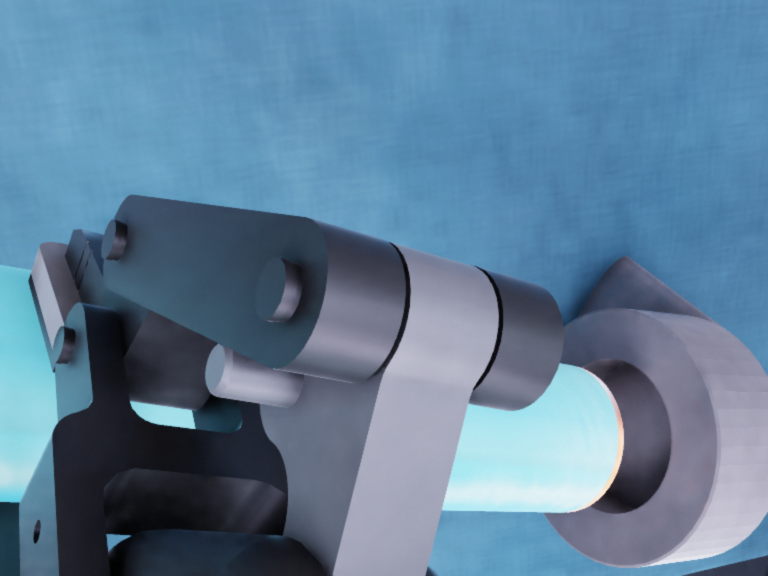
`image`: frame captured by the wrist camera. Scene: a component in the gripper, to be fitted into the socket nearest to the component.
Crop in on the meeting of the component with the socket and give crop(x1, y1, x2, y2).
crop(380, 216, 740, 576)
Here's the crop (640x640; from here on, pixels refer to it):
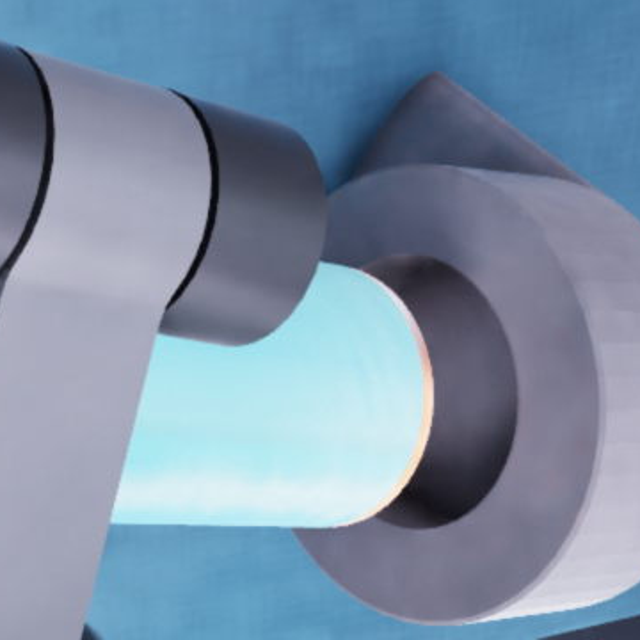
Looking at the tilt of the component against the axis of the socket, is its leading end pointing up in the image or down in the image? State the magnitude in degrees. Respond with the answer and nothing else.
down, 4 degrees
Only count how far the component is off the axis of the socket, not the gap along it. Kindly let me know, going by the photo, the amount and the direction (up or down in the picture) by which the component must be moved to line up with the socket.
Up, 1 mm
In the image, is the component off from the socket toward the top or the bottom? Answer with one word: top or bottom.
bottom
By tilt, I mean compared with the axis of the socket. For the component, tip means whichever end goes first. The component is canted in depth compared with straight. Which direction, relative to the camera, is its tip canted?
Away from the camera
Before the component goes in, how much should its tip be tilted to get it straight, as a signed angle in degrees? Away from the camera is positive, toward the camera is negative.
-5°
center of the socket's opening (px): (405, 389)
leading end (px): (327, 394)
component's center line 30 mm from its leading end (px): (198, 381)
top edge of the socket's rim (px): (398, 253)
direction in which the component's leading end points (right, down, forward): [0.77, 0.17, 0.61]
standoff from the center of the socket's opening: 18 mm
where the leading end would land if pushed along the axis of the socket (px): (404, 393)
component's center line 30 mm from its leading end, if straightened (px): (187, 396)
